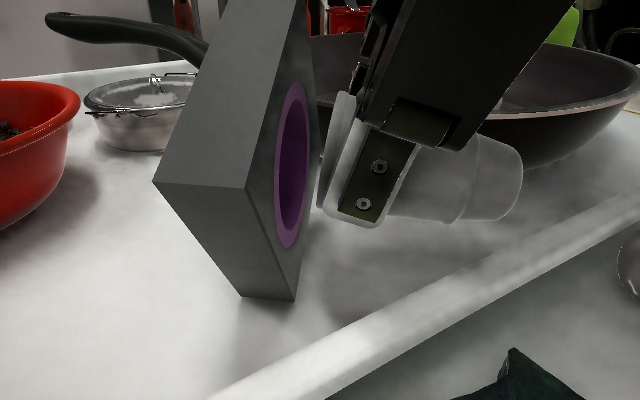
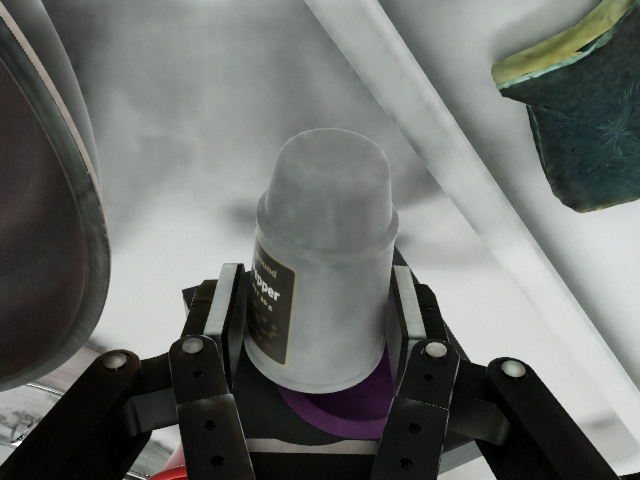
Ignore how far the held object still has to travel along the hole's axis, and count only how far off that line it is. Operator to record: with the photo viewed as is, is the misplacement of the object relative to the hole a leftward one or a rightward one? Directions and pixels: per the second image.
Leftward

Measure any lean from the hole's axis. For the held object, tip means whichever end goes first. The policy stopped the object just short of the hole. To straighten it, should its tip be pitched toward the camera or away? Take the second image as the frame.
Its tip should be pitched away from the camera.
